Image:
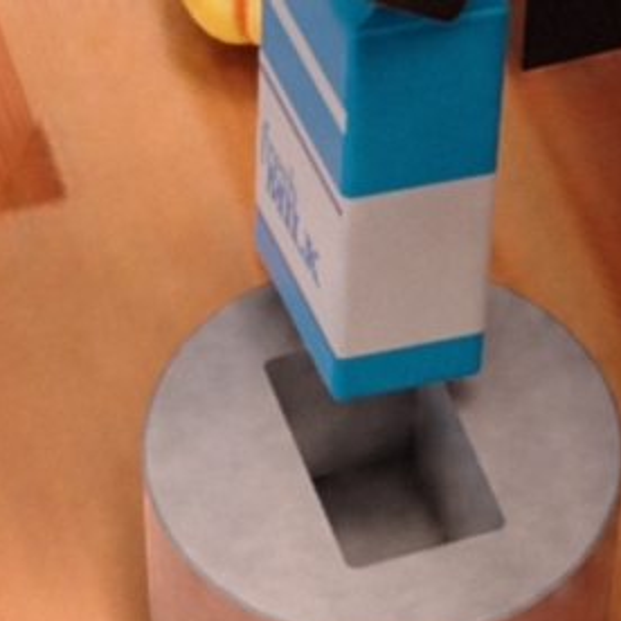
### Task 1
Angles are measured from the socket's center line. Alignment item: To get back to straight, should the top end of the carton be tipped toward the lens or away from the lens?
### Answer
The top end should be tipped 12° toward the lens.
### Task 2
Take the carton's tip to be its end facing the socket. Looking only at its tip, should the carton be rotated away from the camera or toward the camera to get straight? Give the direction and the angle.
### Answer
Away from the camera, 12°
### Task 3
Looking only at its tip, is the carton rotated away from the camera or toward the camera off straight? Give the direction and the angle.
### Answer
Toward the camera, 12°
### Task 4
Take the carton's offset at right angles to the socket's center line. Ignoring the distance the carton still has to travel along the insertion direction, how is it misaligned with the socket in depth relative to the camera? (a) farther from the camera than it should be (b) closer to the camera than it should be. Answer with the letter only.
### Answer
a
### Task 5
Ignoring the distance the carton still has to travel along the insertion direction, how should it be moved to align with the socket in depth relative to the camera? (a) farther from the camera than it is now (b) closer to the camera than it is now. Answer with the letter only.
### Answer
b
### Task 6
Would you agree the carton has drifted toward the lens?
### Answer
No
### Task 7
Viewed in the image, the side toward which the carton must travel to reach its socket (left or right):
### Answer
Right
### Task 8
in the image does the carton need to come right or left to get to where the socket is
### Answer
right
